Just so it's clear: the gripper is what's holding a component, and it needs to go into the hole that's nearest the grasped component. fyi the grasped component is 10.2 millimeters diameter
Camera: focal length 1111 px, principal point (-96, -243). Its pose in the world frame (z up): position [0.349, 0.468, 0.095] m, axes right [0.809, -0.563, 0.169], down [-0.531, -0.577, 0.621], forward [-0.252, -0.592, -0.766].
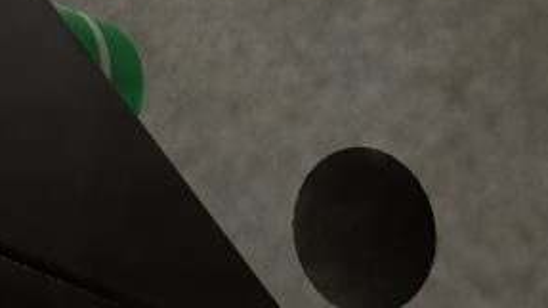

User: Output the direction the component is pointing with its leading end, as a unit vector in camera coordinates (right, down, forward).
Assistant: [0.79, 0.37, 0.49]

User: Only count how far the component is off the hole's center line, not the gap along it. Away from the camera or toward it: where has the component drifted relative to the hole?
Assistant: Away from it

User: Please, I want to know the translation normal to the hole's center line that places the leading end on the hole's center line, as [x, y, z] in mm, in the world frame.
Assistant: [-1.6, -0.5, 3.0]

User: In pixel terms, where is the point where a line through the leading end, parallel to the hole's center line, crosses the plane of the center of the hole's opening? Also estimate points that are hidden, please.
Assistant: (359, 184)

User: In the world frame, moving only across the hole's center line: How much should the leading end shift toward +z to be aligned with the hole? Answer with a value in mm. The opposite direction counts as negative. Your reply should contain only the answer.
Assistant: +3

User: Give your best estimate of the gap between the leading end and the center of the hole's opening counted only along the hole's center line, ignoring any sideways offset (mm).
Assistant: 32 mm

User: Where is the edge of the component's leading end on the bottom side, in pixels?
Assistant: (76, 170)

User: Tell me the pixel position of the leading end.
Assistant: (94, 96)

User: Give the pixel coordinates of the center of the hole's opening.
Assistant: (360, 228)

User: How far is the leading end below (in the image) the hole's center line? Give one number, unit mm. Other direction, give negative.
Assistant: -3

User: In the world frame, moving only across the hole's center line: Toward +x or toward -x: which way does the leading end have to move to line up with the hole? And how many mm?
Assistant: -x, 2 mm

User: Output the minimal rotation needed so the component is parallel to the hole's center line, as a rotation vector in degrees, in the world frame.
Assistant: [-1, 0, 0]

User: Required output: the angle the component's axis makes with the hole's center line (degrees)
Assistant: 0.7 degrees
